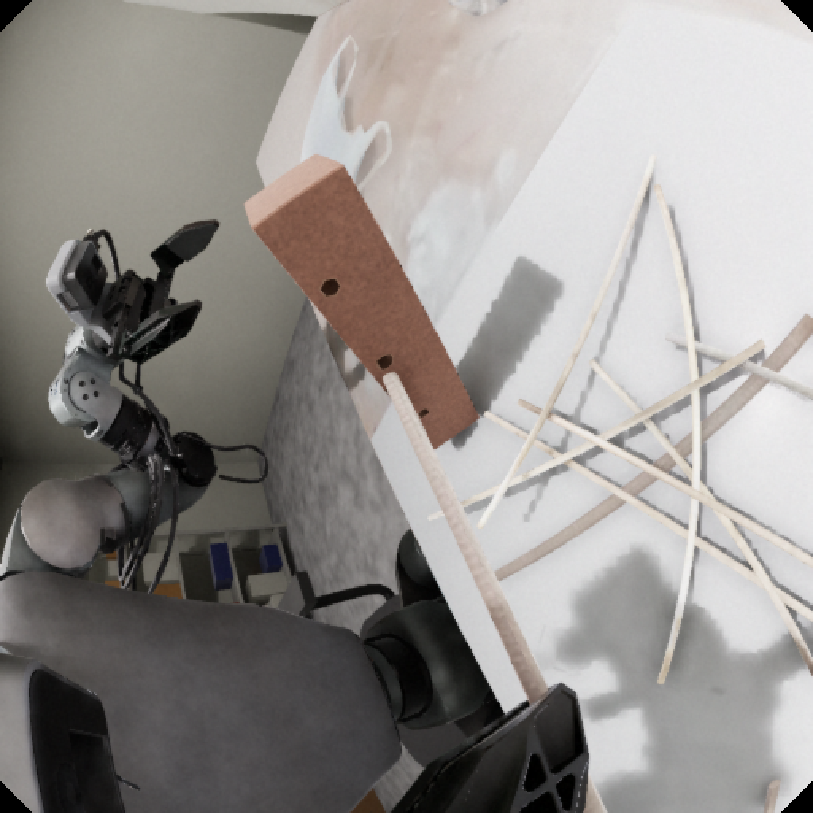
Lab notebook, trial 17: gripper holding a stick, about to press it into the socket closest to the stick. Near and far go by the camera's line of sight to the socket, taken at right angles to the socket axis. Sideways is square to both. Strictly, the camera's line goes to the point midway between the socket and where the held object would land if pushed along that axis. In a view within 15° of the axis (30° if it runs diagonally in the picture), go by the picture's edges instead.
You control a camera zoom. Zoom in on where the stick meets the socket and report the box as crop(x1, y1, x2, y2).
crop(310, 310, 470, 470)
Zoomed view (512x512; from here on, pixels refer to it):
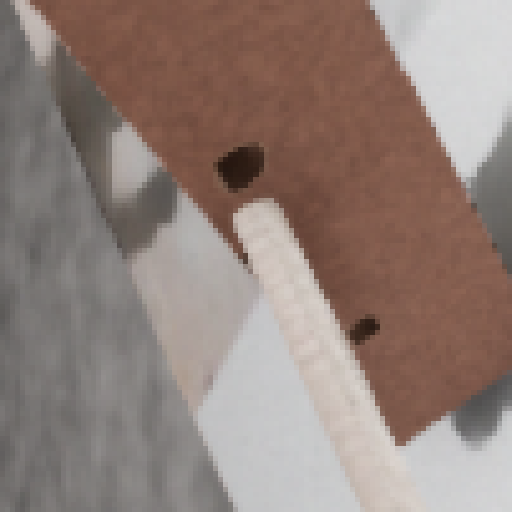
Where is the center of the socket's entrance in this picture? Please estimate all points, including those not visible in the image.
(242, 167)
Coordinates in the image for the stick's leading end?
(259, 220)
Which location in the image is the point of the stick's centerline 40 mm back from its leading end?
(362, 443)
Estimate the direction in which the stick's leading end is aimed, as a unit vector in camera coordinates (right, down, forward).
[-0.30, -0.65, 0.70]
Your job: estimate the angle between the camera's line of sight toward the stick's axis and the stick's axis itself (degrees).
41°
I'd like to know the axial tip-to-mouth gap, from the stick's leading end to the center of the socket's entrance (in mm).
8 mm
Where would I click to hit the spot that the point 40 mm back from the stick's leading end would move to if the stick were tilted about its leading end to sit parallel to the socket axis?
(405, 442)
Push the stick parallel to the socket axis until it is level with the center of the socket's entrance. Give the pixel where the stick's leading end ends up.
(234, 183)
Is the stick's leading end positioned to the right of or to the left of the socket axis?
Left
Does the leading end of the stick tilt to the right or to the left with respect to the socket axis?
Right
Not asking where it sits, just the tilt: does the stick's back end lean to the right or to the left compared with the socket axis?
Left
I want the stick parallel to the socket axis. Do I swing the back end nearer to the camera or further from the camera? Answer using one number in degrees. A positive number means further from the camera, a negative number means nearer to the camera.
6
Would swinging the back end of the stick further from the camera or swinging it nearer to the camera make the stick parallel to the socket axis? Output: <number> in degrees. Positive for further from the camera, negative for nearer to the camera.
6
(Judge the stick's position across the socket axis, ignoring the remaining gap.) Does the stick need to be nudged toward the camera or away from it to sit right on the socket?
Toward it
